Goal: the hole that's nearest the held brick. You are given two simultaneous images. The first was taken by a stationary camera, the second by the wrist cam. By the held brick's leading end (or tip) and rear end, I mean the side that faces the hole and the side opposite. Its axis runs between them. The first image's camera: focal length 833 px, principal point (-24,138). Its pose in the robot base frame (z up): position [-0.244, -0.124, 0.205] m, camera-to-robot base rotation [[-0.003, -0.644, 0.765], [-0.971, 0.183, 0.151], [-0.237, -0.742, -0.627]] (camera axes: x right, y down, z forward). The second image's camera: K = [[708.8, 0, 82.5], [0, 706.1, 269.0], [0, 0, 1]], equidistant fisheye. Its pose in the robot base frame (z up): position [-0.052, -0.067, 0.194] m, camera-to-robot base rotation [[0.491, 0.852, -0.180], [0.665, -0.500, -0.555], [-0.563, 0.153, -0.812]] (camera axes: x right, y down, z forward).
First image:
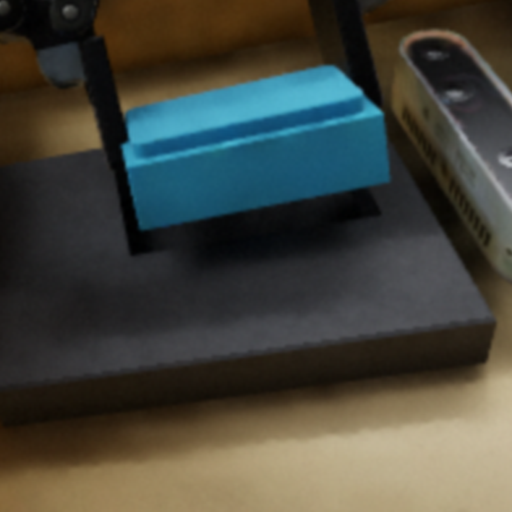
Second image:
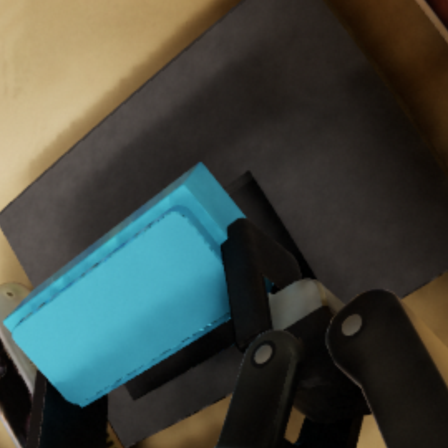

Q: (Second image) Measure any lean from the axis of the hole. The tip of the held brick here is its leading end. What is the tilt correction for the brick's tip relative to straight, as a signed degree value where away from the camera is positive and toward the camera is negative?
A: -6°

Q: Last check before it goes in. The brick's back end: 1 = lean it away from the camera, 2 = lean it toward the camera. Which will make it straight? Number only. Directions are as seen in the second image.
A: 1

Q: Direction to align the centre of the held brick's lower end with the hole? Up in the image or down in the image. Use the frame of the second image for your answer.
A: down

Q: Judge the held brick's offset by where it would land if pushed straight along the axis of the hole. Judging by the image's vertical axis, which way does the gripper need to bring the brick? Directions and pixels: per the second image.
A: Down

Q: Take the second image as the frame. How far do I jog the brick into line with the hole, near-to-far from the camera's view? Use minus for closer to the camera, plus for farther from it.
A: -3 mm

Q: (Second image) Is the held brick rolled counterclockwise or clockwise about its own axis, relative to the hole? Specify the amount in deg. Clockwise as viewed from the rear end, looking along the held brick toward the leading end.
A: 0 degrees

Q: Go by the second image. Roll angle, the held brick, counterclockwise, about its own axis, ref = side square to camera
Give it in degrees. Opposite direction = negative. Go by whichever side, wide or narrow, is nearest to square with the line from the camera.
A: -19

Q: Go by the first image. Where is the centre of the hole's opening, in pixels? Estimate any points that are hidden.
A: (237,190)

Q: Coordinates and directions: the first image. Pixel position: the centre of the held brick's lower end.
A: (248,181)

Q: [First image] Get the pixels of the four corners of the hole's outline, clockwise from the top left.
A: (113,169), (337,129), (382,215), (130,256)

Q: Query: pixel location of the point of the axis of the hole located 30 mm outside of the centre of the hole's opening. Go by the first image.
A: (233,113)

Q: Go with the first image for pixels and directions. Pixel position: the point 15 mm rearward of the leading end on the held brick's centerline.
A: (240,132)

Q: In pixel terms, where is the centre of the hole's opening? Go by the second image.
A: (188,294)

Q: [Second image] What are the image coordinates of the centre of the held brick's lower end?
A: (147,277)

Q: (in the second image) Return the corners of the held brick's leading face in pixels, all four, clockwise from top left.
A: (31,291), (200,160), (280,260), (102,373)

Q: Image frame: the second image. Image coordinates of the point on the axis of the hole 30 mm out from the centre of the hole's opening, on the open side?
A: (133,317)

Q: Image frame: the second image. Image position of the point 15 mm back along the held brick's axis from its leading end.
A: (131,301)

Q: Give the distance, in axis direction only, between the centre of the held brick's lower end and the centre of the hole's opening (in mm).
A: 12

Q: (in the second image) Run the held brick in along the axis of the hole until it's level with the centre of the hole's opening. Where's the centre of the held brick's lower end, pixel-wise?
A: (168,270)

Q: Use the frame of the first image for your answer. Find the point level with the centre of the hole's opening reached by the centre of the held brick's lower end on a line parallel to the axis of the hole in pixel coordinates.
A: (250,210)

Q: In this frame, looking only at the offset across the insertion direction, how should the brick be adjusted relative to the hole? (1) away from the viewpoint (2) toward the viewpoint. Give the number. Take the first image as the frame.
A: 1

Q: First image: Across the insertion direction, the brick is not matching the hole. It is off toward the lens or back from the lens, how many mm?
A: Toward the lens, 8 mm.

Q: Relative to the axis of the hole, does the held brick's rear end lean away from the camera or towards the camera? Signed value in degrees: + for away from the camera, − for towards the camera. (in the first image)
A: 18

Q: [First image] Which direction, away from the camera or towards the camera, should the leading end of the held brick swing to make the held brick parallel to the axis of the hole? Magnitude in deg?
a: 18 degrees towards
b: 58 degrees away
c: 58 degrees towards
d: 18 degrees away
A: d
